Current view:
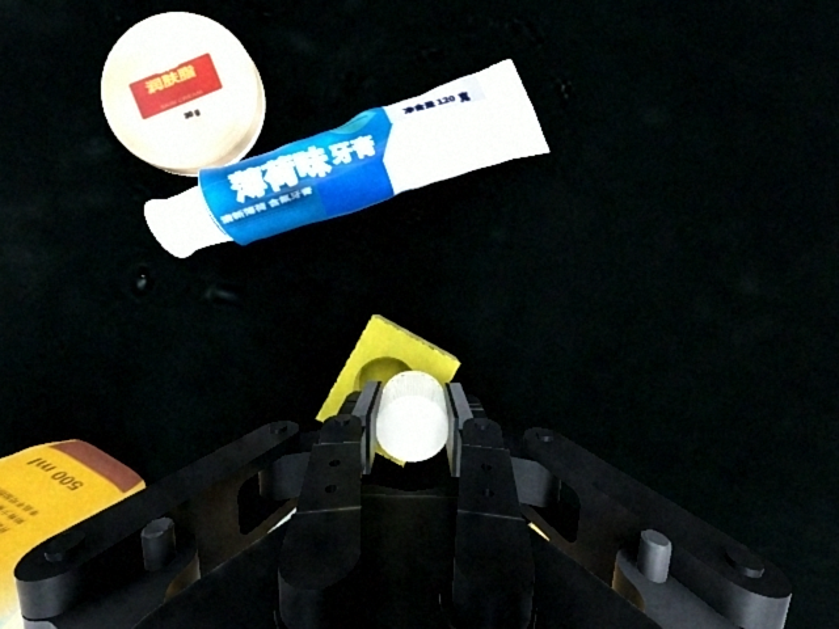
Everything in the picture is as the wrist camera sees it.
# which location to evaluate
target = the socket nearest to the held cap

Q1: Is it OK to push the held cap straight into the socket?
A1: Not yet. Swing the held cap's tail end 12° up in the image, pivoting on its leading end. Shift the held cap 13 mm left and 4 mm up in the image. Then slide it straight in.

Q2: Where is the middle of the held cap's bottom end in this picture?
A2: (413, 400)

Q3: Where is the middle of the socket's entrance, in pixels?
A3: (385, 389)

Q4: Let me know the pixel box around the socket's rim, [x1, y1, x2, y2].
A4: [353, 356, 418, 421]

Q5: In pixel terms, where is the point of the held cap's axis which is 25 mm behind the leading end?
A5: (412, 430)

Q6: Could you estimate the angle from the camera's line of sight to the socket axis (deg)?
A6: 14°

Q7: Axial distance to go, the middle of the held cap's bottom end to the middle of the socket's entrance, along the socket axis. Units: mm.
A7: Hard to tell from nearly end-on: roughly 0 to 18 mm. A side view would settle it.

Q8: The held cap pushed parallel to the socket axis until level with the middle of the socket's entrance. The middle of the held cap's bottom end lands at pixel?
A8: (413, 397)
